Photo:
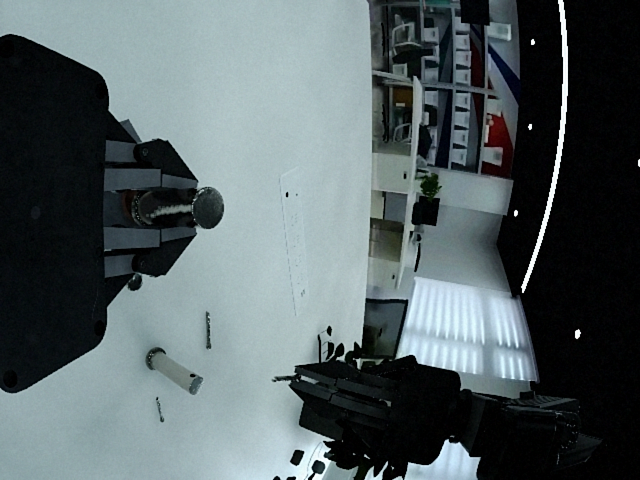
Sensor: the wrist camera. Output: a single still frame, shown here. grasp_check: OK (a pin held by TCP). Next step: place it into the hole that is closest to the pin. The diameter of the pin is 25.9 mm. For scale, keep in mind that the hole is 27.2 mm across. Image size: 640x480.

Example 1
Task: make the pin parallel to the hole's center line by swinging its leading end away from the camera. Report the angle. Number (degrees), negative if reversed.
-7

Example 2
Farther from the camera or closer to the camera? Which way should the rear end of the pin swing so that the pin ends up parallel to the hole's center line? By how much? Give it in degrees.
Farther, 7°

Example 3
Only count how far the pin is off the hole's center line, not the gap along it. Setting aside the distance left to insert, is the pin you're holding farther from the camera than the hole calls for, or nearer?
Nearer

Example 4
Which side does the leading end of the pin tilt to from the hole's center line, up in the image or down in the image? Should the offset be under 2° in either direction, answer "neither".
Down

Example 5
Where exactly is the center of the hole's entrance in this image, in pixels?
(142, 199)

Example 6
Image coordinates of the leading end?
(148, 207)

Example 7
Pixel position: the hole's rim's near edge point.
(125, 196)

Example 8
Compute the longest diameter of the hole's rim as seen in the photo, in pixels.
41 px

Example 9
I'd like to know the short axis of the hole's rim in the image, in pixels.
32 px

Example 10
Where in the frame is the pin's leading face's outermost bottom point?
(146, 228)

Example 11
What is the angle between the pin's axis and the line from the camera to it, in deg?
26°

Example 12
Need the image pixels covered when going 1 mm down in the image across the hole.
1.5

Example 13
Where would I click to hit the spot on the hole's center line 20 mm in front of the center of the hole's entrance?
(158, 201)

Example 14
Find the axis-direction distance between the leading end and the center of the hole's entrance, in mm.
13.1 mm

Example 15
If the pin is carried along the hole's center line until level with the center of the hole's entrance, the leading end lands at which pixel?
(138, 205)

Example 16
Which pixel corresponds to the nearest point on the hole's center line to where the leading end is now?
(152, 200)

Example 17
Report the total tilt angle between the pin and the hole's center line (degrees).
8°
